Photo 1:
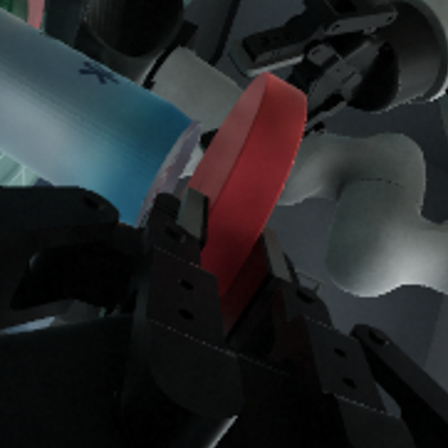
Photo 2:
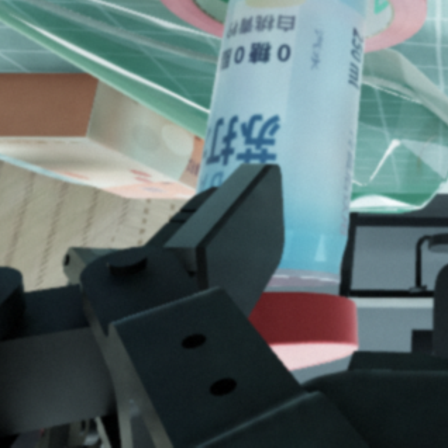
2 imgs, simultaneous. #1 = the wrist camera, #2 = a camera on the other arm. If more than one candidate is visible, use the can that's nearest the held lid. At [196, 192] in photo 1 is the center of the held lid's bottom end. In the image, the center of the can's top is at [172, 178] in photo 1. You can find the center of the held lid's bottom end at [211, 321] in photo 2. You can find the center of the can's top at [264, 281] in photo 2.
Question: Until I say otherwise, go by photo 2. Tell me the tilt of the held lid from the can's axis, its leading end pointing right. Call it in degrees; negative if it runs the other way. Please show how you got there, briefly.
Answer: Leading end at [211, 321]
10 mm back along its center line: [209, 353]
If it were straight, that would be at [206, 354]
The difference has a component of 3.7 px right
At about 3.2 px/mm, that's 3.7 / 3.2 = 1.2 mm
Its tail end leans asin(1.2 / 10) = 7° that way, so its leading end points left
=> -7
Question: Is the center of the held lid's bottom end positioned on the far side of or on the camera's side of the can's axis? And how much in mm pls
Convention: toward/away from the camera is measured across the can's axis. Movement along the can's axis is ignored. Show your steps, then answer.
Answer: Photo 2: leading end at [211, 321], can at [264, 281]
Photo 1: leading end at [196, 192], can at [172, 178]
Let g be the gap along the axis, d the offset away from photo 2's camera, and s the offset to the right in photo 2
s ≈ -15.1 mm
In photo 2 it looks 13.5 mm out along the axis: 1.0 g + 0.06 d = 13.5
In photo 1 it looks 0.2 mm across the axis (down is positive): 0.67 d + 0.74 s = 0.2
Solving: g = 12.5 mm, d = 17.0 mm
=> Far side, 17.0 mm
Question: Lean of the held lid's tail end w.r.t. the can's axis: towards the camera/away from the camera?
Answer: Towards
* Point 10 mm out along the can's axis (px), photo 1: [194, 190]
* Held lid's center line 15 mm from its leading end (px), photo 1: [234, 212]
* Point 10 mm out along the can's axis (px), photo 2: [260, 313]
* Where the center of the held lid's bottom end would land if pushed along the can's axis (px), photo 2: [217, 283]
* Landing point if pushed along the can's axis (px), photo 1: [165, 175]
